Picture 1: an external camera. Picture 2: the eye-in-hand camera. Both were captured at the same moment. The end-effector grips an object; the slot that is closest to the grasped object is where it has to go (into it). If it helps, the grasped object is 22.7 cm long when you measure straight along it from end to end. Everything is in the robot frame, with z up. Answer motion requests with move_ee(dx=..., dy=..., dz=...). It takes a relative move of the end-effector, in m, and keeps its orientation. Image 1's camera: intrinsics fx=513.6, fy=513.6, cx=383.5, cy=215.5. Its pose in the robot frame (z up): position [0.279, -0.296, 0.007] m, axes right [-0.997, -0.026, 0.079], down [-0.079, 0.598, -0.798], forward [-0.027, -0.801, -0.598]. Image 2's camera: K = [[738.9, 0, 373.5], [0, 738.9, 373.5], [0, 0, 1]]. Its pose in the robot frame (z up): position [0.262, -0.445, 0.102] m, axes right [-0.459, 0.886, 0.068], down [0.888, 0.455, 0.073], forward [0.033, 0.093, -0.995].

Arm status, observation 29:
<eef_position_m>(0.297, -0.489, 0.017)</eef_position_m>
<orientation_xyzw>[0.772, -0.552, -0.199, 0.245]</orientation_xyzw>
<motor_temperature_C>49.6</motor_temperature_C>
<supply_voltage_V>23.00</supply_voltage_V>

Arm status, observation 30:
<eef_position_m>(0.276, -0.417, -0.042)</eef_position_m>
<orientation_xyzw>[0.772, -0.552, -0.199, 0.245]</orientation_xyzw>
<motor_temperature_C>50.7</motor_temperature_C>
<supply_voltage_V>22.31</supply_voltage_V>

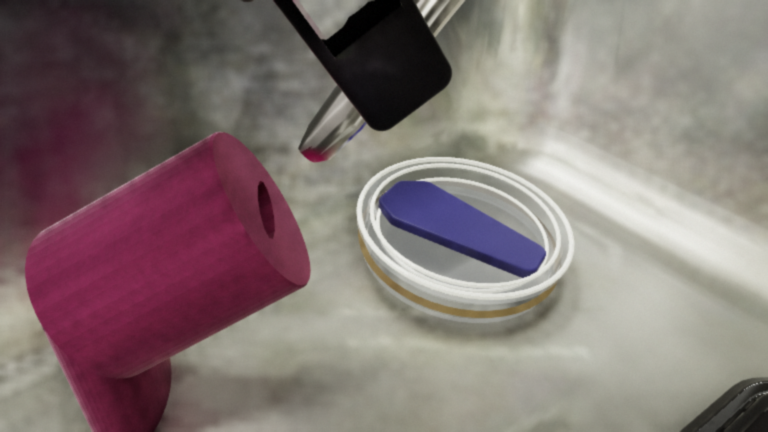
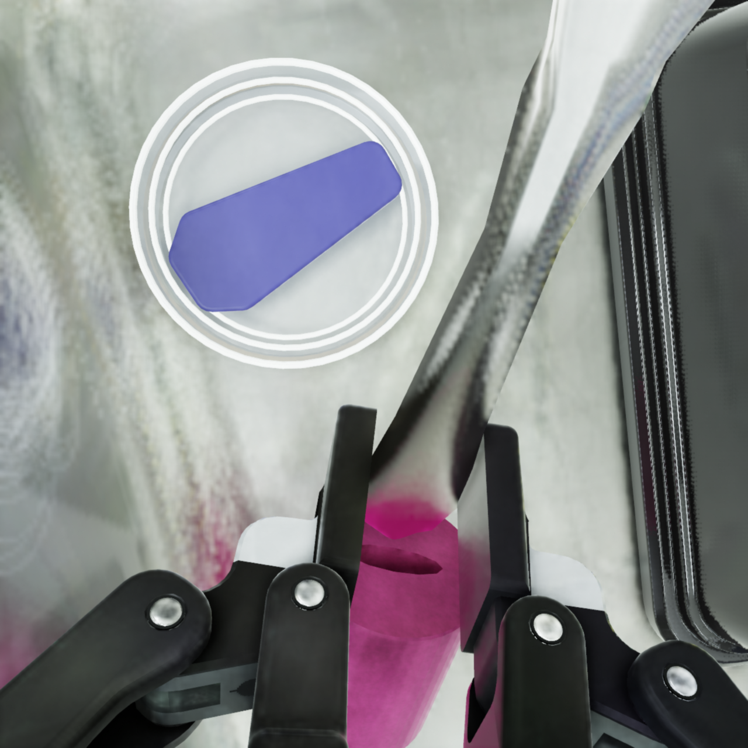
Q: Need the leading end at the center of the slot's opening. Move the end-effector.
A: move_ee(dx=0.010, dy=0.007, dz=-0.013)
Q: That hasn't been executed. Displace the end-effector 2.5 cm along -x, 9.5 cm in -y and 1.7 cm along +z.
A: move_ee(dx=-0.025, dy=-0.095, dz=0.017)
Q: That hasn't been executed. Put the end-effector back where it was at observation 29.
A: move_ee(dx=0.021, dy=-0.072, dz=0.059)
